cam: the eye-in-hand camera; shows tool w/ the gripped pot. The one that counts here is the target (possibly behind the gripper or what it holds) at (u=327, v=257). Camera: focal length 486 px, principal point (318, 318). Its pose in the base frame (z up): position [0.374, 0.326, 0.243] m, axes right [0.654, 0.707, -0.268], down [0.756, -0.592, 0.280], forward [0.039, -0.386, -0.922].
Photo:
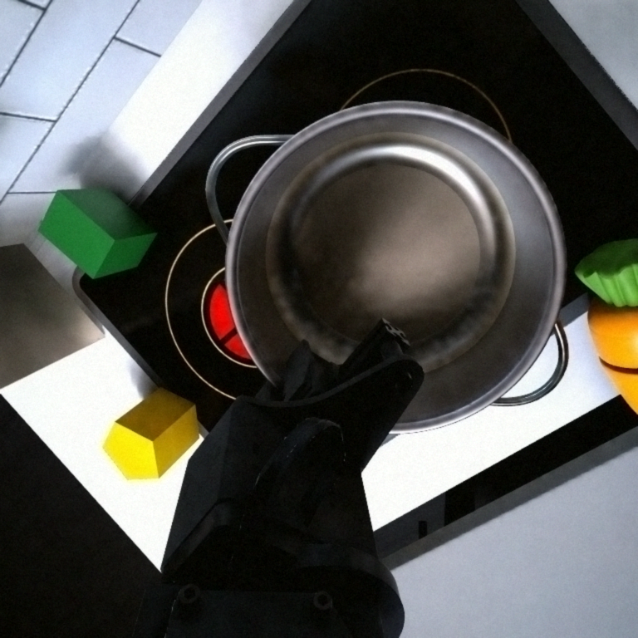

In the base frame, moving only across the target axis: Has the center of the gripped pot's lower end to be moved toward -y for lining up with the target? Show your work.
Move to the right ≈ -32.5 mm, along [0.68, 0.73, 0.00]
Move toward the bottom of the picture ≈ 3.2 mm, along [0.73, -0.68, 0.00]
y: -32.5 × 0.73 + 3.2 × -0.68 = -25.9 mm
Answer: yes
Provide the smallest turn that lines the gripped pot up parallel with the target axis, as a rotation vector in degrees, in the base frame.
[7, -6, 0]
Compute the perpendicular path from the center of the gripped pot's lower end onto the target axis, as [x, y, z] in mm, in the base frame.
[-19.7, -26.0, 0.0]
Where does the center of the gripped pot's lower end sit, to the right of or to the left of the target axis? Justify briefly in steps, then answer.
Leading end at (386, 259), target at (327, 257)
Gap along the axis ≈ 15.6 mm
Pushed straight on, it lands at (390, 254)
Its miss has a component of 63.6 px to the right
Scale that way ≈ 1.96 px/mm
Offset = 63.6 / 1.96 = 32.4 mm
Answer: right
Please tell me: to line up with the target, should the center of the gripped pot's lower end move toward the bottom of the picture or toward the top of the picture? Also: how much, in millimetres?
down, 3.2 mm
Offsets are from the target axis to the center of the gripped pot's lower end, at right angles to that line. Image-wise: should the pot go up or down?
Down
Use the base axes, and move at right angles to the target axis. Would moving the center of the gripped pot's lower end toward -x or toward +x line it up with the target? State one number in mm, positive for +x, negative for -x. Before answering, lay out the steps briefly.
Move to the right ≈ -32.5 mm, along [0.68, 0.73, 0.00]
Move toward the bottom of the picture ≈ 3.2 mm, along [0.73, -0.68, 0.00]
x: -32.5 × 0.68 + 3.2 × 0.73 = -19.8 mm
Answer: -19.8
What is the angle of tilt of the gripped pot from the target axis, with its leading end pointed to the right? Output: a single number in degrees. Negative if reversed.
-9
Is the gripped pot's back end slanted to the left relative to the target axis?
no
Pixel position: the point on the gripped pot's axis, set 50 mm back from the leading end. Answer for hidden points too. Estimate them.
(388, 282)
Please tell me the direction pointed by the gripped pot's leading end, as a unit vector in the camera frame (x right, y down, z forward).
[0.12, -0.28, 0.95]
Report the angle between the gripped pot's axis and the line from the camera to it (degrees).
9 deg
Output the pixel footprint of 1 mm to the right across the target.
1.9
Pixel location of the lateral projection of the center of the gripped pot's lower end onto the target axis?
(318, 263)
